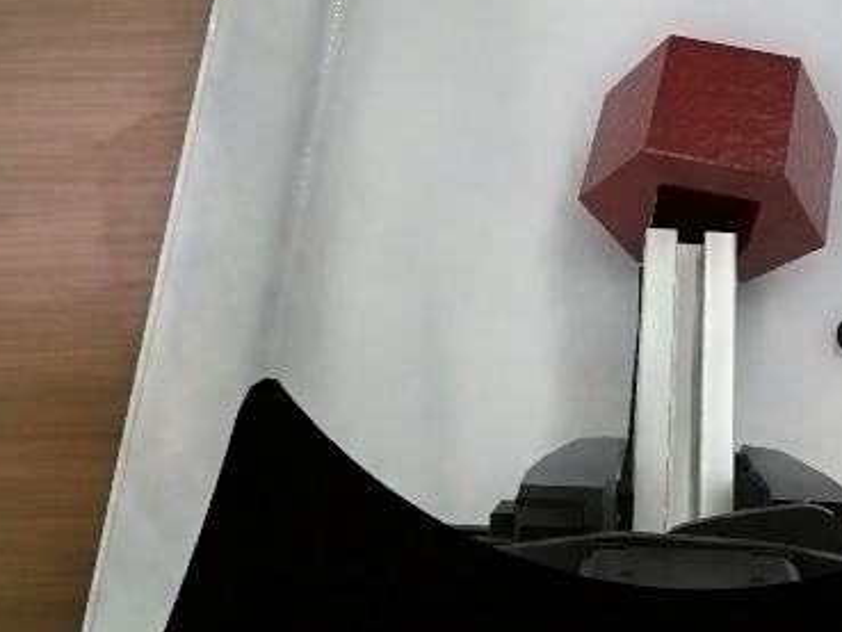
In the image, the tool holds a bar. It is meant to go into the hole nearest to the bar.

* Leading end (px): (685, 253)
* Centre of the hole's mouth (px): (700, 224)
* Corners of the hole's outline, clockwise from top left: (653, 181), (762, 202), (742, 261), (647, 243)
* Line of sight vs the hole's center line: 59°
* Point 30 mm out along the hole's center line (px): (679, 340)
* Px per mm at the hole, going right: 4.3
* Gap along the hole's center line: 8.2 mm
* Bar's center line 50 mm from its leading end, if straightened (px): (644, 464)
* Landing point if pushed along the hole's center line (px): (690, 223)
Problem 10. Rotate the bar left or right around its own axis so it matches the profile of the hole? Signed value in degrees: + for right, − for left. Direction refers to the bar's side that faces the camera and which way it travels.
+1
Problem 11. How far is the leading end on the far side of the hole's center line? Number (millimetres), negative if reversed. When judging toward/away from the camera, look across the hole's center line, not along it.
+0.5
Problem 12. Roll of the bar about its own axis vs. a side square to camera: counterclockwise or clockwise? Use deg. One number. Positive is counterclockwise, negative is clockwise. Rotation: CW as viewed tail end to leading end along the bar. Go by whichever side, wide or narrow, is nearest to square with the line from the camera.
-3
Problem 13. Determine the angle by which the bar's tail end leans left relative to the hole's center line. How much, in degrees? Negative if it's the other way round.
-8
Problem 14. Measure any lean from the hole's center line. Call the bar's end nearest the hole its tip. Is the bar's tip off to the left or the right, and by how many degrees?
The left, 8°
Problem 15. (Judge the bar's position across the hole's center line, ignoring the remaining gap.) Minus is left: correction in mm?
2.3 mm
